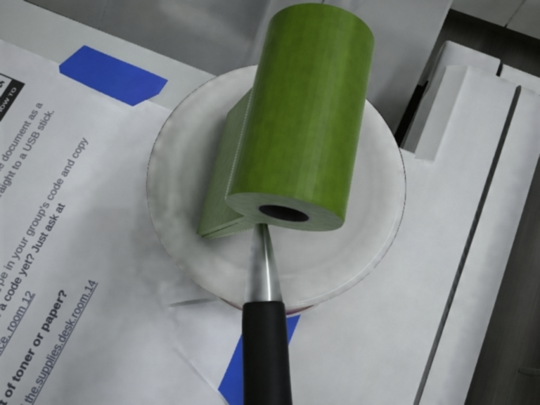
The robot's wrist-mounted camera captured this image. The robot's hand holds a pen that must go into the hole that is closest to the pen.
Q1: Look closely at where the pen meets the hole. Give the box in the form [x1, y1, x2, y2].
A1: [160, 160, 360, 360]
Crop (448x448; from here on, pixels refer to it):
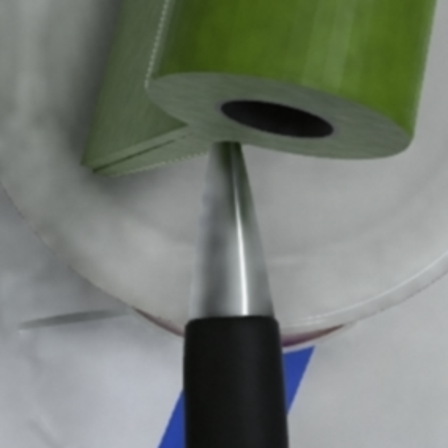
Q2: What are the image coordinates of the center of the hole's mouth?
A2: (277, 119)
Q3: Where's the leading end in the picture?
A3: (225, 144)
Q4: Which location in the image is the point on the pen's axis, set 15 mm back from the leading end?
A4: (230, 281)
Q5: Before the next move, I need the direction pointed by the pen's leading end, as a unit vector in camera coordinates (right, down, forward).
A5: [-0.04, -0.96, 0.27]
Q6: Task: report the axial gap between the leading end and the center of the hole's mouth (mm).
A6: 1.5 mm
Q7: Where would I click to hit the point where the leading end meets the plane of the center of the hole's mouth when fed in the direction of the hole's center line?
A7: (228, 131)
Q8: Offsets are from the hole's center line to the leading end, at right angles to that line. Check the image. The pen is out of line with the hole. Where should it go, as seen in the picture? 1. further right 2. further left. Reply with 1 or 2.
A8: 1
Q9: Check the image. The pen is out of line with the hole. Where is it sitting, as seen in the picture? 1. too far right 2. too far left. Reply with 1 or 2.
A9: 2
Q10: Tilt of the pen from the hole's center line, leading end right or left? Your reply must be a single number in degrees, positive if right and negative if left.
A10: -14
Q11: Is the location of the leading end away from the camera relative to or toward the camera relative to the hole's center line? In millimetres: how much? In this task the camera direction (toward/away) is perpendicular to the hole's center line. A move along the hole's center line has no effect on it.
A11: Away, 9.3 mm
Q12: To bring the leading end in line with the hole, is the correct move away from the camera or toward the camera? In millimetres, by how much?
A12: Toward, 9.3 mm
